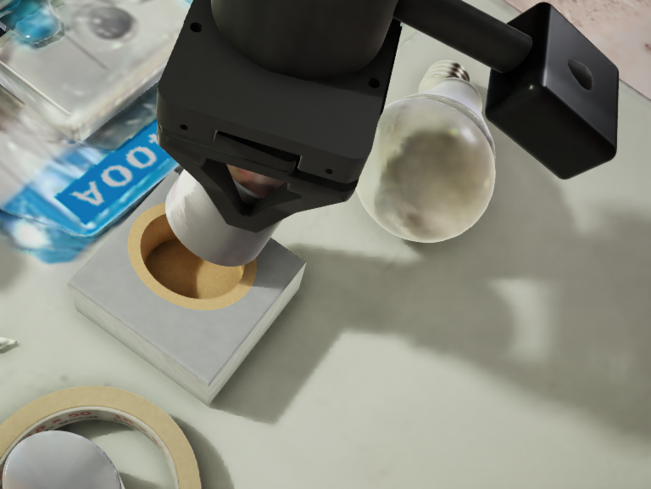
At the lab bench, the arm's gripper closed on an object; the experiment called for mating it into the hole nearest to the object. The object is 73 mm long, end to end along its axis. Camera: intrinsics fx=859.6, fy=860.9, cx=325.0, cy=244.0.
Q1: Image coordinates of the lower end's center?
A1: [214, 221]

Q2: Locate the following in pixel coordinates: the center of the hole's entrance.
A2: [192, 254]

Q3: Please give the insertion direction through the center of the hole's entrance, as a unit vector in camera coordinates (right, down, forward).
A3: [-0.13, 0.42, 0.90]

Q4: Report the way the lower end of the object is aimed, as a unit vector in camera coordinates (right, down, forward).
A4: [-0.41, 0.41, 0.82]

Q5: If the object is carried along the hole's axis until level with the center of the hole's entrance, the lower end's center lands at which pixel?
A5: [214, 236]

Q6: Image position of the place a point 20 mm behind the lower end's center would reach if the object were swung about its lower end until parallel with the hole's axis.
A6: [215, 201]

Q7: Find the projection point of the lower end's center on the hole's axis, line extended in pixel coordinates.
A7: [192, 240]

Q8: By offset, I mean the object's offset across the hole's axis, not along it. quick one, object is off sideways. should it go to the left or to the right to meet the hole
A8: to the left

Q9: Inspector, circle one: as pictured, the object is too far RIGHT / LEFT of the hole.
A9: Right

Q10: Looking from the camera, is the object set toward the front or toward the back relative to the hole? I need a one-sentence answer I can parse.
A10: It is set toward the back.

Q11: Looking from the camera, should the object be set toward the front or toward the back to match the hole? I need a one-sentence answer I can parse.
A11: It should be set toward the front.

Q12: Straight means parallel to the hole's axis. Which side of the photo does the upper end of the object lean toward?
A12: The right.

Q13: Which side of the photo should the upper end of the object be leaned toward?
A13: The left.
